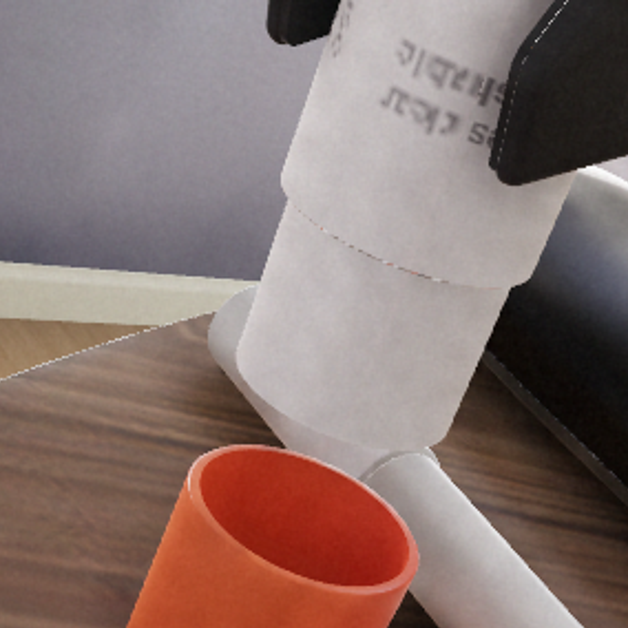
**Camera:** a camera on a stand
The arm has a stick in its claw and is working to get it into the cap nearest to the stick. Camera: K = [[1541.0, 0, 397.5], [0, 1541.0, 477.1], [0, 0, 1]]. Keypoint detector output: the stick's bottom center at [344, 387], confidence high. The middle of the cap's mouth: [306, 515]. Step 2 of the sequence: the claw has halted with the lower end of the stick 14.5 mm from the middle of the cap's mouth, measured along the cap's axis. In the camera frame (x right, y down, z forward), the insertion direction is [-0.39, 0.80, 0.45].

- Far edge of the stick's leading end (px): [363, 347]
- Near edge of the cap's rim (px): [282, 569]
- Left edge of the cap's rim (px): [202, 468]
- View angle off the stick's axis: 65°
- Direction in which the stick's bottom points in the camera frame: [-0.34, 0.82, 0.46]
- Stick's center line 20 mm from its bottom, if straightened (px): [420, 219]
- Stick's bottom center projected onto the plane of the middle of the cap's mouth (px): [293, 498]
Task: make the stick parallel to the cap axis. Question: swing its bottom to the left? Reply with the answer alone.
Yes
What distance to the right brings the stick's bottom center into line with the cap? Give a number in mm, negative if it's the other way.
+2
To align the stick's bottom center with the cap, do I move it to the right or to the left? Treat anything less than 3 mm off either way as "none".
none
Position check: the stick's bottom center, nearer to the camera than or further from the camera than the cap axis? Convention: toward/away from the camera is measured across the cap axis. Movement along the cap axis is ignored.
Further
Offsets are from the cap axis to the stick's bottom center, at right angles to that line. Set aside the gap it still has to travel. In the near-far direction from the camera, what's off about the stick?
It's too far from the camera.
